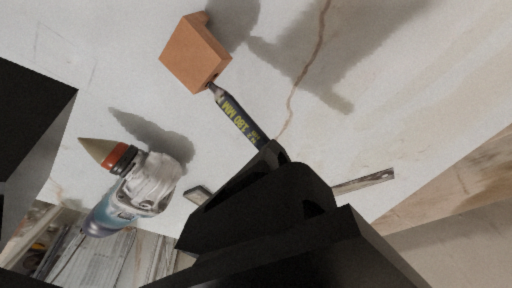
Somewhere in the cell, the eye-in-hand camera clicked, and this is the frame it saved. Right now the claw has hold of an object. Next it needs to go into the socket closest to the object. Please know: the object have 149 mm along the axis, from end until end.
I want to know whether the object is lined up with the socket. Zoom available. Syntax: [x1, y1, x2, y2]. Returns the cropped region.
[170, 40, 270, 140]
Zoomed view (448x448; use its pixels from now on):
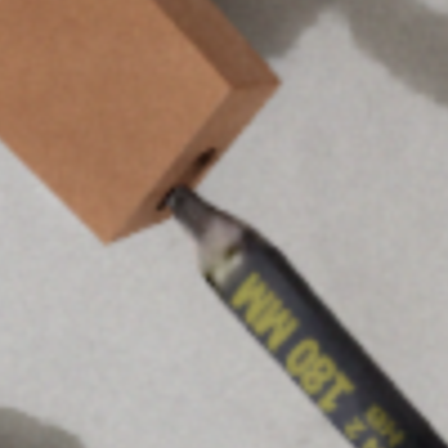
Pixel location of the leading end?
[175, 193]
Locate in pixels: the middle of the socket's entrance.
[186, 179]
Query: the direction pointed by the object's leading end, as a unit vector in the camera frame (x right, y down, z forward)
[-0.66, -0.74, -0.15]
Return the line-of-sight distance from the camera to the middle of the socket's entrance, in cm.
14.5 cm
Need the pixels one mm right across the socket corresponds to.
5.8
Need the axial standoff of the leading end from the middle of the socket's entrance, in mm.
0.9 mm
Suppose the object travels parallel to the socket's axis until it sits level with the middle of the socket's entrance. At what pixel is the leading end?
[171, 189]
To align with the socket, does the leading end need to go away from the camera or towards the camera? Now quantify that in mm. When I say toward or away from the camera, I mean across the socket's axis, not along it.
Hard to tell from this view: probably between 6.0 mm towards and 8.0 mm away. A closer look or another angle would help.
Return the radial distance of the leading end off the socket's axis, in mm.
4.2 mm
